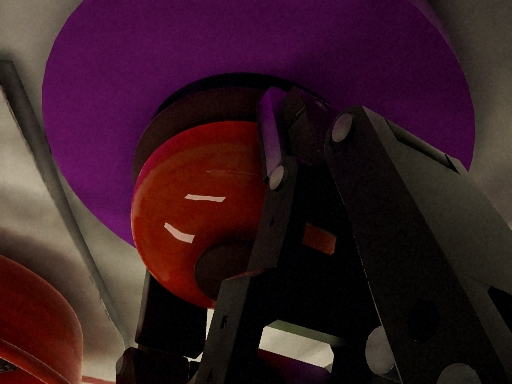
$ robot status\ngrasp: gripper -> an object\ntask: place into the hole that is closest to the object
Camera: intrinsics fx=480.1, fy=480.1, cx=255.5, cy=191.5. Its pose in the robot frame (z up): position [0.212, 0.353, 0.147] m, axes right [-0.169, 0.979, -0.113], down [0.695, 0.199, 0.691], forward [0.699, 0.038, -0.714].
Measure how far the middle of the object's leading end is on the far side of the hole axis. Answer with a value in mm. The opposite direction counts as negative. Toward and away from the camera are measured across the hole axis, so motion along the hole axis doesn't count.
+4
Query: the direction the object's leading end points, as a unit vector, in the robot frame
[0.14, -0.07, -0.99]
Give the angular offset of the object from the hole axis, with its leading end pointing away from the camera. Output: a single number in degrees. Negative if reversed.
+8
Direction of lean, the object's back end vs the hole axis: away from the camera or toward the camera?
toward
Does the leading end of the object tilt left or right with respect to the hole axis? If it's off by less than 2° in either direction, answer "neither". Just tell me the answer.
left
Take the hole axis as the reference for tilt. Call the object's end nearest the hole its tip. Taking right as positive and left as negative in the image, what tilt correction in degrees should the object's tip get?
4°
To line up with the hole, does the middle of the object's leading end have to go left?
no
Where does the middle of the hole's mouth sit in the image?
[250, 167]
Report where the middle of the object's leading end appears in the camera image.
[239, 182]
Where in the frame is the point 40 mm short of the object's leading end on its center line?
[232, 267]
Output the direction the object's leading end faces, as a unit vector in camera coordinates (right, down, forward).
[0.02, -0.60, 0.80]
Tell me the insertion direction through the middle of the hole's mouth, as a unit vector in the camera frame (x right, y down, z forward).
[0.11, -0.69, 0.71]
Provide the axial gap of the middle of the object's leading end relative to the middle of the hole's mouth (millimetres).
4 mm
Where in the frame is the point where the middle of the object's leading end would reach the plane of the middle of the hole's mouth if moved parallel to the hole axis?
[240, 174]
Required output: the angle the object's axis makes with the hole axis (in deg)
9°
